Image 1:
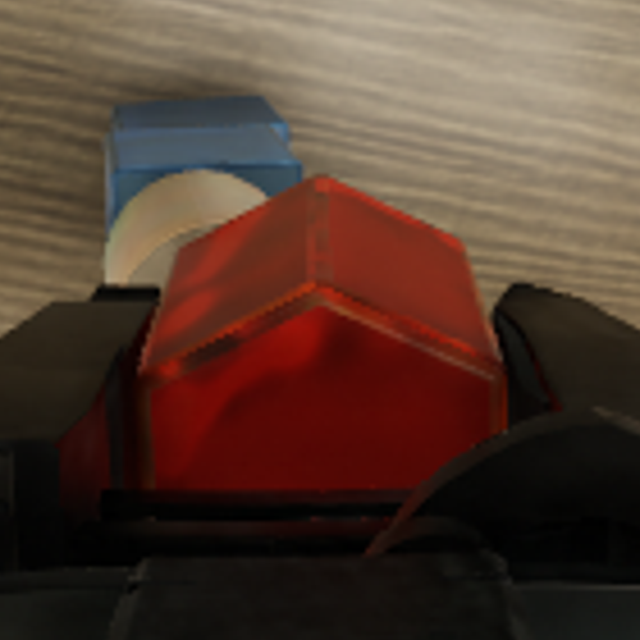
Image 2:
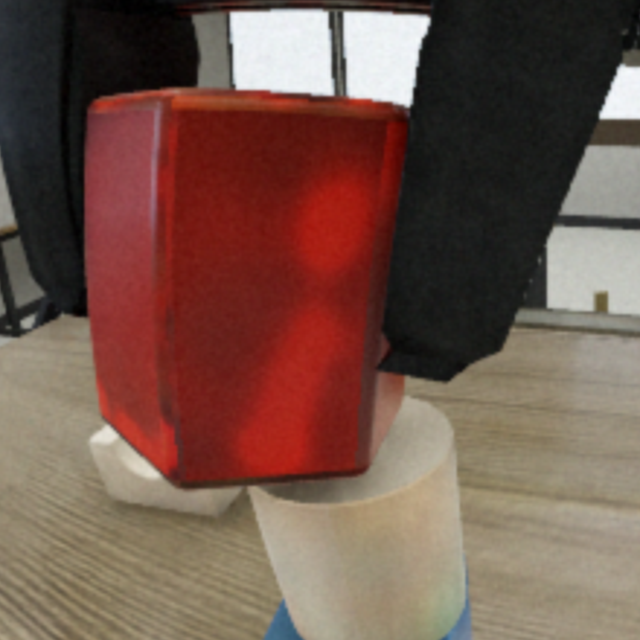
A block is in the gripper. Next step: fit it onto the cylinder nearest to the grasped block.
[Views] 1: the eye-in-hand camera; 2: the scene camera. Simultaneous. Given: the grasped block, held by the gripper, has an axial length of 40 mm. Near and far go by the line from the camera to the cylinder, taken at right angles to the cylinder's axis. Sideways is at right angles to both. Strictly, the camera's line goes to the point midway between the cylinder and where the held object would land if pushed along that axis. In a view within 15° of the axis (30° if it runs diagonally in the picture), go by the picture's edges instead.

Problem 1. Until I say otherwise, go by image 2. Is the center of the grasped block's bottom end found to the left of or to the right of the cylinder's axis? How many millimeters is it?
Left, 11.4 mm
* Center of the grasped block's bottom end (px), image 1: (319, 319)
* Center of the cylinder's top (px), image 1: (223, 327)
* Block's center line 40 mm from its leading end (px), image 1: (320, 468)
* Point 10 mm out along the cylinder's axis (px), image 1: (233, 354)
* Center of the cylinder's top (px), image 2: (345, 438)
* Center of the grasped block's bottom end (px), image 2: (254, 414)
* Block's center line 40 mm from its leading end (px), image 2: (268, 100)
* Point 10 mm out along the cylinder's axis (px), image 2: (334, 369)
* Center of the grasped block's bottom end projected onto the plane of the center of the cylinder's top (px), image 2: (261, 442)
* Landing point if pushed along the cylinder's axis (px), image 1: (313, 308)
